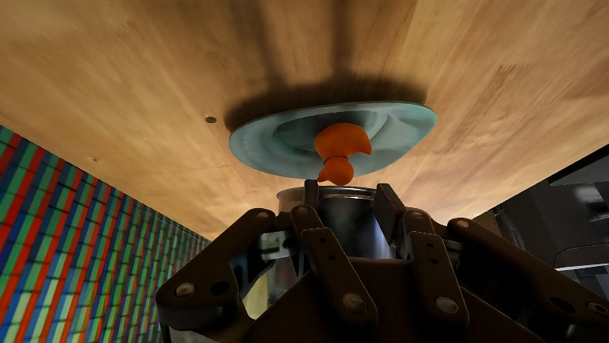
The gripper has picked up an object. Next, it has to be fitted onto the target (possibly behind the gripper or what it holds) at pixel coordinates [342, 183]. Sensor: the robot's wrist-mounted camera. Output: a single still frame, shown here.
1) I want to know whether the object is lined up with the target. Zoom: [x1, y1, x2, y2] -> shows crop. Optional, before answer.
[250, 90, 450, 290]
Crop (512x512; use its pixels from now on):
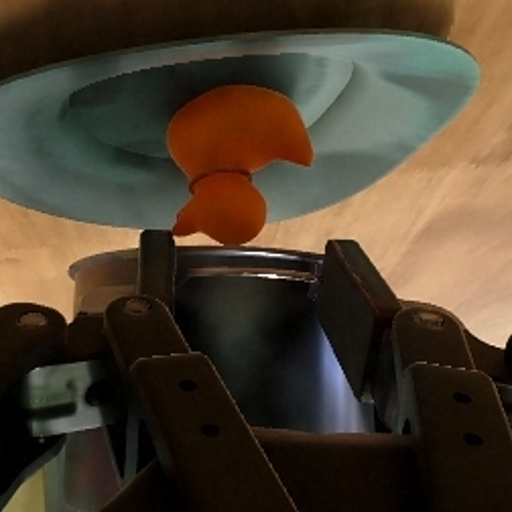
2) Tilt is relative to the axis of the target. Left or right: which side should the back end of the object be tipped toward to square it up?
Right
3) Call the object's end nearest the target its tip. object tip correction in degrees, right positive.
-9
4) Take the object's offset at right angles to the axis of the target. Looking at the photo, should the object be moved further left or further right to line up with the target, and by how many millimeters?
Further right, 7 mm
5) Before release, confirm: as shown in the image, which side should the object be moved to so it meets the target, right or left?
Right
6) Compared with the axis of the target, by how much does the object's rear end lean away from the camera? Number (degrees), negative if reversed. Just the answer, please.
9
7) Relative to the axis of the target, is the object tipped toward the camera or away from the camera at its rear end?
away
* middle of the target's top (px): (236, 240)
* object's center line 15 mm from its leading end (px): (217, 323)
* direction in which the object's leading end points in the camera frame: [0.04, -0.96, 0.27]
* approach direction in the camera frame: [-0.09, -0.89, 0.44]
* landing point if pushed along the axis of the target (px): (213, 240)
